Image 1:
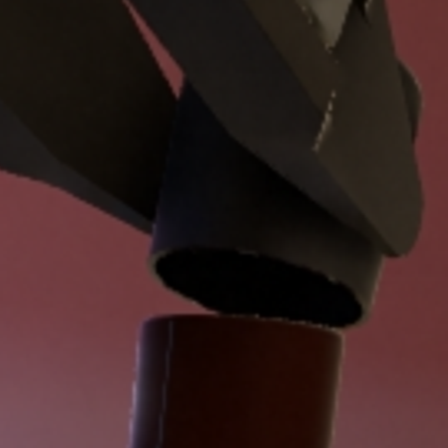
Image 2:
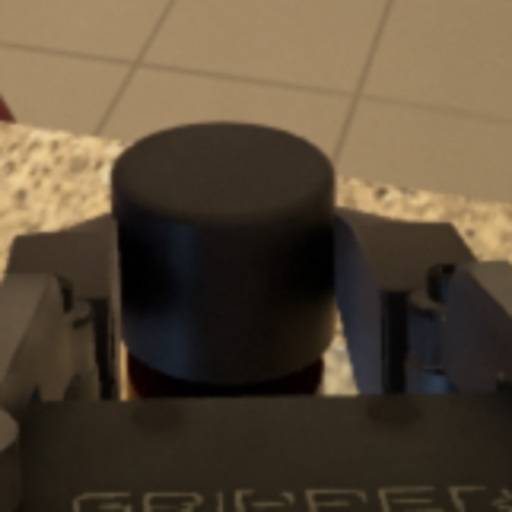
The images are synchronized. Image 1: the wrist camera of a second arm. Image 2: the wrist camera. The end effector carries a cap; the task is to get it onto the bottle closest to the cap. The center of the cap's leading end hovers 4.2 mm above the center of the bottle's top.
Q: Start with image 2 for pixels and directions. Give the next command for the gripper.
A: Swing the cap's top 11 degrees toward the camera, pivoting on its lower end. Move the cap 2.0 mm toward the camera. Then slide it straight on.
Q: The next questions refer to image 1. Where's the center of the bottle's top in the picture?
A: (242, 327)
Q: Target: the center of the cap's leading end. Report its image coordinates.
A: (258, 292)
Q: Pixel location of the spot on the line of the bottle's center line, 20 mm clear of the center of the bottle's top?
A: (261, 142)
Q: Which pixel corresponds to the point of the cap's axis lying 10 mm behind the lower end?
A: (277, 205)
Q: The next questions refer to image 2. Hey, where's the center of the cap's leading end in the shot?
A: (225, 320)
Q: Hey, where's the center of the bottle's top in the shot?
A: (223, 353)
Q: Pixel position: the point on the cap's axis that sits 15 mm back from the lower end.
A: (223, 224)
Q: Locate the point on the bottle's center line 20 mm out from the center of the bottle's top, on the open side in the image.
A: (220, 242)
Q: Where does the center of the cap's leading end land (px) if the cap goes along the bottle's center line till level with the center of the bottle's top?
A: (226, 342)
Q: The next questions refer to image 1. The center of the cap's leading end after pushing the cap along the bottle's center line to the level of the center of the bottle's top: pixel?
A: (254, 328)
